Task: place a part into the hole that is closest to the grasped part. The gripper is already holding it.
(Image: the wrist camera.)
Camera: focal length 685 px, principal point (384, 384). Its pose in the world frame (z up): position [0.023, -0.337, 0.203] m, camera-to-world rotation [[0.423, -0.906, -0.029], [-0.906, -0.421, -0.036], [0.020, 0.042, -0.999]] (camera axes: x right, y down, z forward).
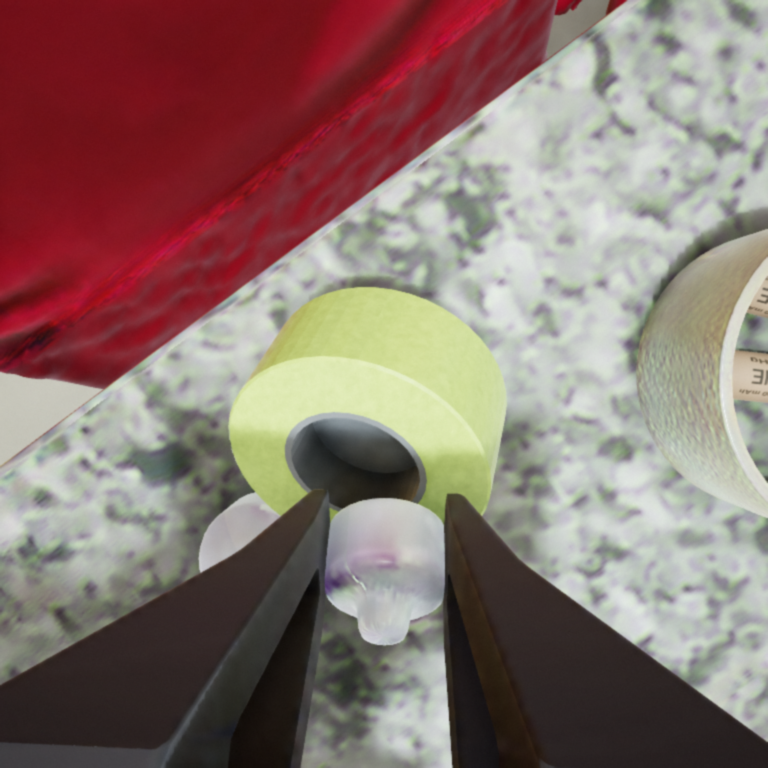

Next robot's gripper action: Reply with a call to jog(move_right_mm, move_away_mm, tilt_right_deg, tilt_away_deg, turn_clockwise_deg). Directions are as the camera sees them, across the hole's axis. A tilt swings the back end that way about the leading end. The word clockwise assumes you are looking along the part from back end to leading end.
jog(-10.4, -0.5, -13, -1, 0)
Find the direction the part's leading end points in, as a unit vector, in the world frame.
[0.62, 0.23, -0.75]
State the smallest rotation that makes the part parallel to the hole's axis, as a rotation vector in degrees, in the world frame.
[-10, -1, -8]
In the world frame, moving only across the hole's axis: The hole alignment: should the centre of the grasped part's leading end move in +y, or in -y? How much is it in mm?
+y, 10.4 mm
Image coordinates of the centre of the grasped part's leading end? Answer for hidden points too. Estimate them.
(387, 532)
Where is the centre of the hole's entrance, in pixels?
(354, 468)
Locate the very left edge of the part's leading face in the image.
(328, 522)
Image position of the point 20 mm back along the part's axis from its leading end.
(383, 631)
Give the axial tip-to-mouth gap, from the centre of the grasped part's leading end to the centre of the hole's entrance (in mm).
11.6 mm
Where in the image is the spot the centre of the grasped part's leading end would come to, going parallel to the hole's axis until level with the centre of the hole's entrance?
(401, 488)
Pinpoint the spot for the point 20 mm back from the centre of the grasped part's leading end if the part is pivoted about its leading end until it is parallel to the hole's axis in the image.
(357, 623)
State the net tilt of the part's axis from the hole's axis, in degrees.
13 degrees
